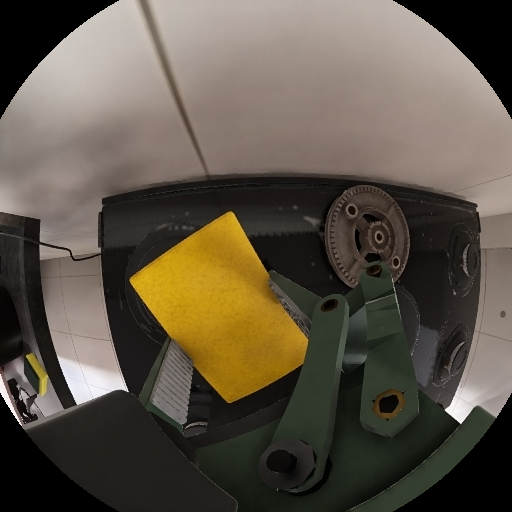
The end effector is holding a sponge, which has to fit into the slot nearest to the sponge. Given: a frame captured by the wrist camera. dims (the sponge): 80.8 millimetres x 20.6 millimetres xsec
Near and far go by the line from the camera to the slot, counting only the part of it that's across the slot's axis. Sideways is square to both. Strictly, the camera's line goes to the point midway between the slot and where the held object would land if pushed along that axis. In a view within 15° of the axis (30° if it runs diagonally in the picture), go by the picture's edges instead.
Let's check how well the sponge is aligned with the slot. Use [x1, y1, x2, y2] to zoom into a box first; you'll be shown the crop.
[160, 220, 430, 490]
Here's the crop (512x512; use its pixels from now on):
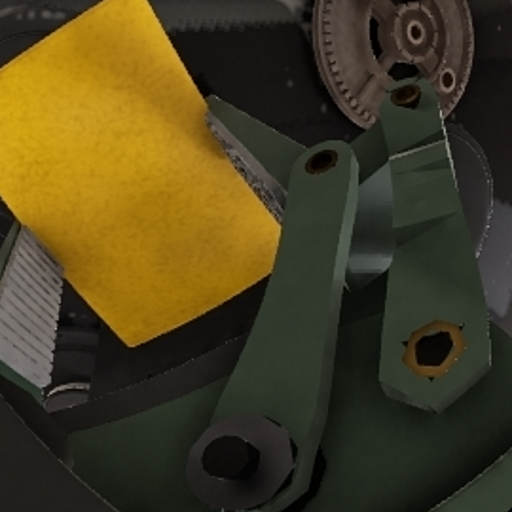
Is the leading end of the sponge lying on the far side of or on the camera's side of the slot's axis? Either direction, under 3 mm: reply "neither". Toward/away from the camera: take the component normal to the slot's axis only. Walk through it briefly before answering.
Leading end at x=210, y=294, slot at x=228, y=350
Gap along the axis ≈ 24.8 mm
Pushed straight in, it lands at x=239, y=328
Its miss has a component of 9.4 px away from the camera
Scale that way ≈ 1.4 px/mm
Offset = 9.4 / 1.4 = 6.7 mm
So: far side
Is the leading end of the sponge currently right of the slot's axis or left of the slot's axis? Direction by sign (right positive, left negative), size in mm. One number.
10.0
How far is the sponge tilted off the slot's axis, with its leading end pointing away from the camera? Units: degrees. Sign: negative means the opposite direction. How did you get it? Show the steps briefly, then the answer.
If it were straight, the sponge would be seen about 58° from end-on
It's seen about 53° from end-on
Its tail end leans 58 - 53 = 5° towards the camera, so its leading end points away from the camera
So: 5
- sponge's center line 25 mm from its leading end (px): x=178, y=255
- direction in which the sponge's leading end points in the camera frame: [0.52, 0.85, 0.12]
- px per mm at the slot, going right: 2.3
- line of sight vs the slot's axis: 50°
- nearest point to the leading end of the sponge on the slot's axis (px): x=196, y=316
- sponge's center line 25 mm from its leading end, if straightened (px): x=176, y=253
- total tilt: 5°
